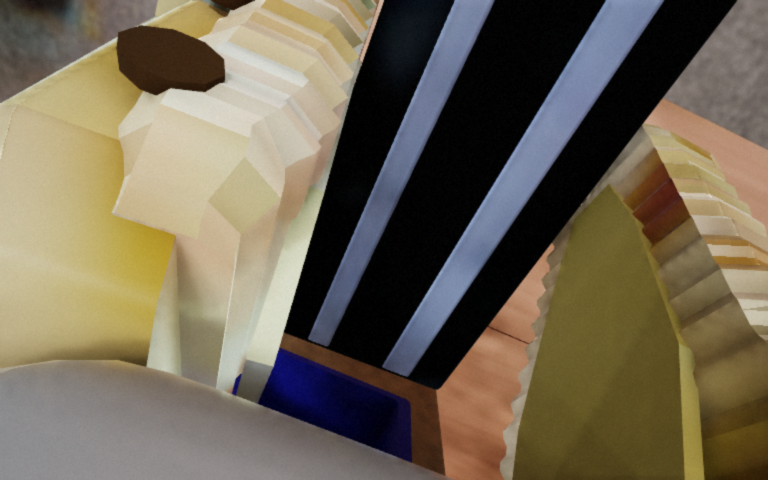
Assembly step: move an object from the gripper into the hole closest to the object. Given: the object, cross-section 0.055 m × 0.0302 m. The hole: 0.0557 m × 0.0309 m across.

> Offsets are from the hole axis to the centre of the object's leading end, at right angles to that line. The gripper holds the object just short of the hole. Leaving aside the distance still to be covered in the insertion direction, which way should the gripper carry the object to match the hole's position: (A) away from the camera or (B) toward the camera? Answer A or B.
A
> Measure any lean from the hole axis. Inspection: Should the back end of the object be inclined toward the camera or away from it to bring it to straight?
The back end should be inclined 16° away from the camera.
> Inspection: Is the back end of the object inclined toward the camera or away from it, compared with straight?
The back end is inclined 16° toward the camera.
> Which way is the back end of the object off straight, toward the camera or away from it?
Toward the camera, by 16°.
